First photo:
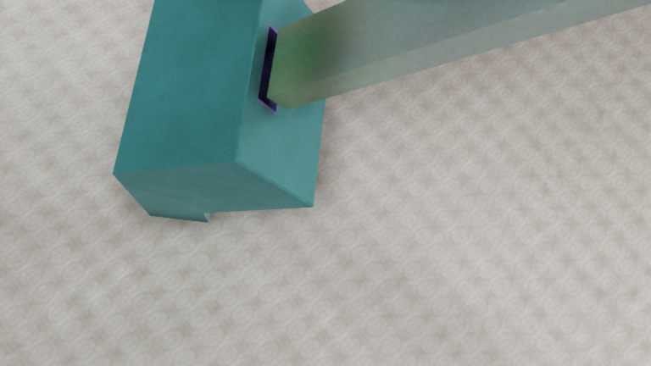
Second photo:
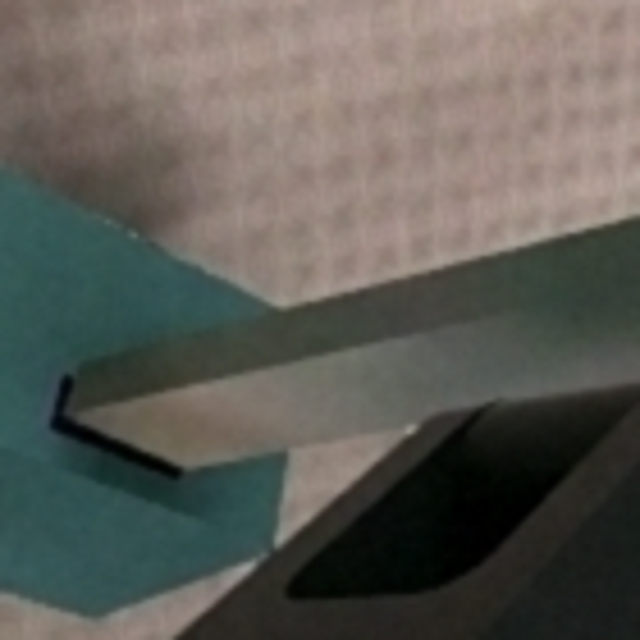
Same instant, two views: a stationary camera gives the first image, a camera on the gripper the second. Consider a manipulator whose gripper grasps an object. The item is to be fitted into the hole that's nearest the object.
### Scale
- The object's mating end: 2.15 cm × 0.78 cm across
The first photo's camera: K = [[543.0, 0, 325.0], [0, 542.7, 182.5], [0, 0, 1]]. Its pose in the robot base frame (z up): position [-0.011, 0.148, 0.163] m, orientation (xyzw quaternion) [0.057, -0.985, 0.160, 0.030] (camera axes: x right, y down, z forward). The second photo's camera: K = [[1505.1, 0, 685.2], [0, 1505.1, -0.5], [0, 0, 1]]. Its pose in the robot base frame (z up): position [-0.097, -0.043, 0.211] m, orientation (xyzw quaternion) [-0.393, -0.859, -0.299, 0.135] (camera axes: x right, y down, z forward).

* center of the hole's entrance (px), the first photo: [272, 68]
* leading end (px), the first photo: [282, 69]
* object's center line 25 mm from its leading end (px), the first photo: [356, 42]
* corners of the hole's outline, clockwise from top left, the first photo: [269, 25], [285, 42], [275, 112], [258, 97]
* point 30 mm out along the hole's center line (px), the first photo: [373, 48]
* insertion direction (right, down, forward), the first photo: [-0.88, 0.07, 0.48]
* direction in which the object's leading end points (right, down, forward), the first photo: [-0.78, 0.13, 0.61]
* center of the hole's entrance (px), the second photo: [122, 428]
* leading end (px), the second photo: [135, 416]
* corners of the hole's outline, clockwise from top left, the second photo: [63, 372], [189, 426], [179, 481], [48, 429]
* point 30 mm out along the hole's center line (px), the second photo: [266, 362]
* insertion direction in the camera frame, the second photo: [-0.80, 0.41, 0.43]
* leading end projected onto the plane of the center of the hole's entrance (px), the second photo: [123, 422]
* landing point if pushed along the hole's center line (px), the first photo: [274, 70]
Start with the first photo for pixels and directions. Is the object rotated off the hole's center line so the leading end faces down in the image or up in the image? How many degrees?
6° down
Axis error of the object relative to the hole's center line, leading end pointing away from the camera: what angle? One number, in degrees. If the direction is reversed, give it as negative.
8
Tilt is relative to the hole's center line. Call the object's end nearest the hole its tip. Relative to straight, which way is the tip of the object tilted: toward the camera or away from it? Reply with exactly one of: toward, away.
away
